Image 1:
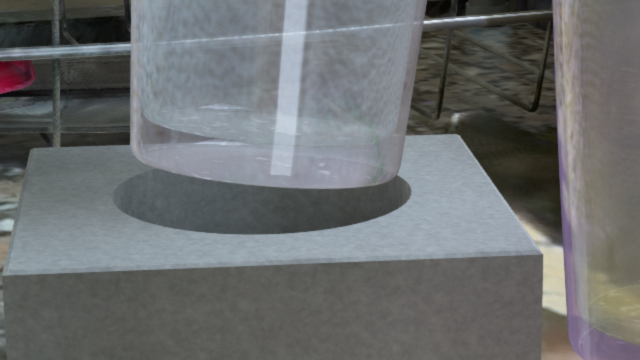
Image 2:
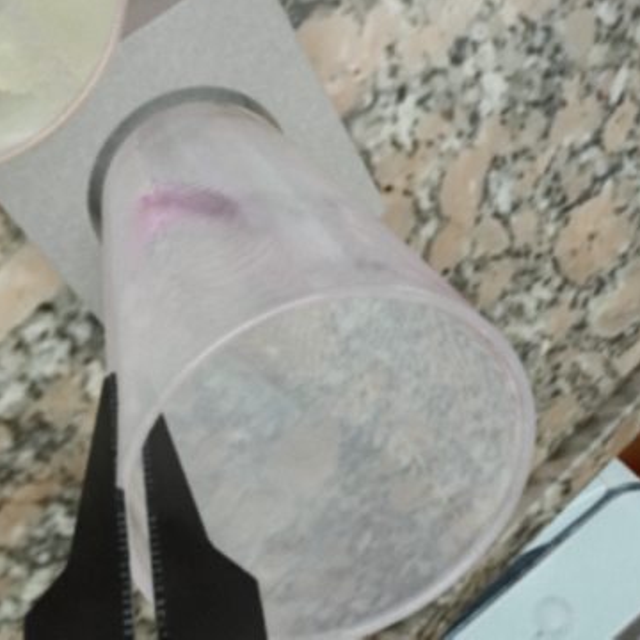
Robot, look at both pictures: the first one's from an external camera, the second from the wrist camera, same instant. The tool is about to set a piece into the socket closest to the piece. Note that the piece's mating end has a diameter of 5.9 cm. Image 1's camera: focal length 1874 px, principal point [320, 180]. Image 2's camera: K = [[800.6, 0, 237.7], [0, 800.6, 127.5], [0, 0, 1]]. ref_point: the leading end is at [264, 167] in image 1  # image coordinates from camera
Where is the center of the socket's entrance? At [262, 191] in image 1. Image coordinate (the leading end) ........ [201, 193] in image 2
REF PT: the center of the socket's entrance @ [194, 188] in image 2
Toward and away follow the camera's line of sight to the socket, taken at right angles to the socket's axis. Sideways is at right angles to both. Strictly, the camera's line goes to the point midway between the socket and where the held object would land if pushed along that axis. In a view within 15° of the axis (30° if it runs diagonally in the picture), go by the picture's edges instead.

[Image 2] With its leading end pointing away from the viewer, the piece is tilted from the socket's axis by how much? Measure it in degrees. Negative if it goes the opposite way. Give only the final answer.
7

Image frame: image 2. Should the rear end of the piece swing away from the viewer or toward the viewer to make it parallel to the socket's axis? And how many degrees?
7° away
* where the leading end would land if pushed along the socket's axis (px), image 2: [195, 185]
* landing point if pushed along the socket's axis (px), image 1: [265, 192]
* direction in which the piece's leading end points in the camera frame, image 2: [-0.23, -0.31, 0.92]
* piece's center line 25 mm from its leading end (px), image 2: [219, 231]
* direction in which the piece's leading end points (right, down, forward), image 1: [-0.09, 0.98, 0.15]
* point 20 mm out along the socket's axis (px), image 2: [217, 218]

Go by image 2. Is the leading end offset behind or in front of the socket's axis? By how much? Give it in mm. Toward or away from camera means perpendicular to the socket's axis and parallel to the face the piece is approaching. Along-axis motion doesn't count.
0.5 mm in front
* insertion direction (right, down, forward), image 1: [0.01, 0.97, 0.26]
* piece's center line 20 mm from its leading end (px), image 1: [272, 69]

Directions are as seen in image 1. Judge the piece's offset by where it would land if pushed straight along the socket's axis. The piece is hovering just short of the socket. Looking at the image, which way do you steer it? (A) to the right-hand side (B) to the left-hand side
B
